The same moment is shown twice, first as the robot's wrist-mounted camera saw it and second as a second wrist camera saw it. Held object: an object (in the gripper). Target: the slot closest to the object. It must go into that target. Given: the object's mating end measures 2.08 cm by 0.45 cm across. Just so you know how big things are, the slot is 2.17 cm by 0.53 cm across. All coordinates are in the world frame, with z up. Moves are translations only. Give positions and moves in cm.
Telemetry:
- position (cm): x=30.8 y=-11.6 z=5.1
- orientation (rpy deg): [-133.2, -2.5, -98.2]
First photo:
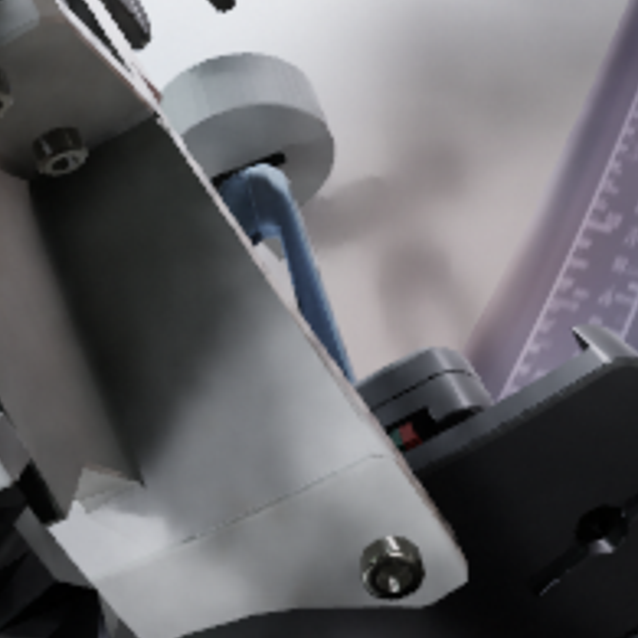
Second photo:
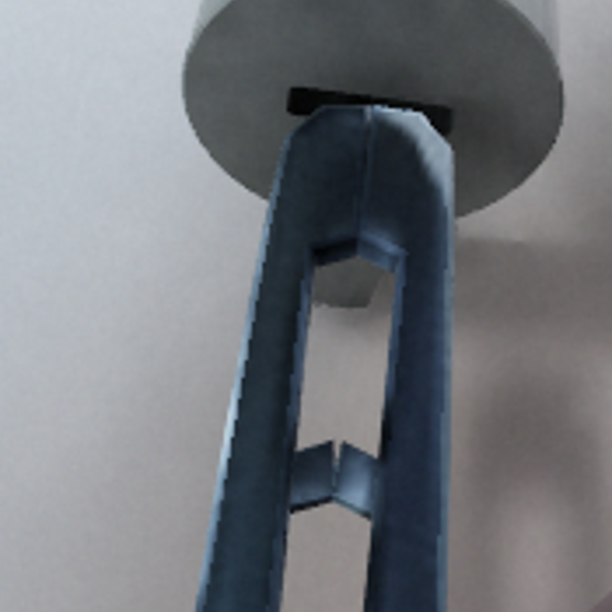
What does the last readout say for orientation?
[-133.2, -2.5, -98.2]
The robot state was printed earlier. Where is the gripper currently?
x=30.8 y=-11.6 z=5.1
